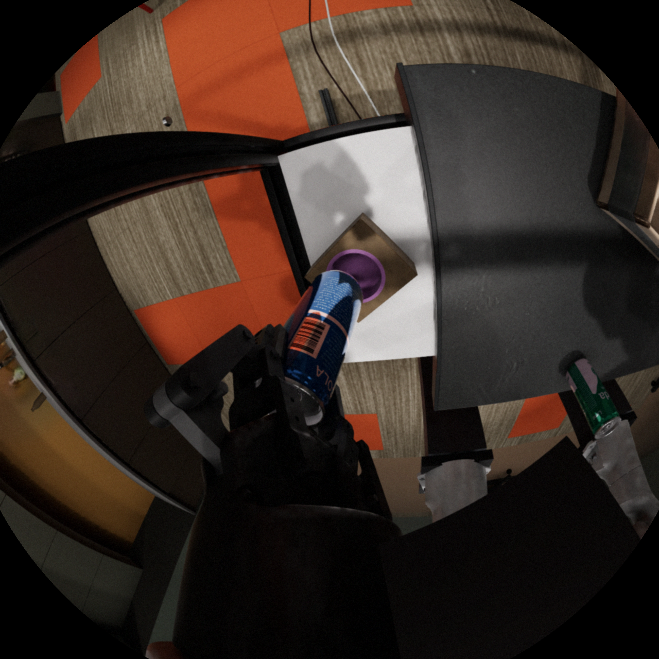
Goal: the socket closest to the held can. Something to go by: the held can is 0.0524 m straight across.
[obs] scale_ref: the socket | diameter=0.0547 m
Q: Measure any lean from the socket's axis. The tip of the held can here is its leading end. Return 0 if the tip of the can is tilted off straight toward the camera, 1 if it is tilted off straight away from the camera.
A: 0
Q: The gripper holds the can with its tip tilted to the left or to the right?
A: The tip is tilted to the right.
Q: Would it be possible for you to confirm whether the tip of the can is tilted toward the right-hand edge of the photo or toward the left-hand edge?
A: It is tilted toward the right-hand edge.
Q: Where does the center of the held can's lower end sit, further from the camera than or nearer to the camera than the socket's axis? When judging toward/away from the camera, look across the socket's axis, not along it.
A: further
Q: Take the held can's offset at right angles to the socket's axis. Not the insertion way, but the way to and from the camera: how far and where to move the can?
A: 7.5 mm closer to the camera
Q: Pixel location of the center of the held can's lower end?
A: [338, 290]
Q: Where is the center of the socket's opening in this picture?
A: [355, 277]
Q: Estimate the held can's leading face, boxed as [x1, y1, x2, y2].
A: [315, 269, 361, 310]
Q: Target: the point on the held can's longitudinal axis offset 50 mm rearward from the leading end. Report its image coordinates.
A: [323, 321]
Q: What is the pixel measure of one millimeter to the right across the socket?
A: 1.0
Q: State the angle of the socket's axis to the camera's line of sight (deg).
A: 25°
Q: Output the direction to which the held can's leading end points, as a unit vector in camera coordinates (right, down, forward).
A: [0.27, -0.63, 0.73]
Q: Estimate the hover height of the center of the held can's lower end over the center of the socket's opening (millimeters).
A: 24.2 mm
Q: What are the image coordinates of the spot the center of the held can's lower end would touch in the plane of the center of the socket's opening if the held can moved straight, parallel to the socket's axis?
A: [341, 280]
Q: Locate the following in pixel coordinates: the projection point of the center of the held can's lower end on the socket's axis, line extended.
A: [353, 288]
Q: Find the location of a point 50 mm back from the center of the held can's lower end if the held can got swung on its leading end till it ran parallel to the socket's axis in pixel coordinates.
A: [329, 319]
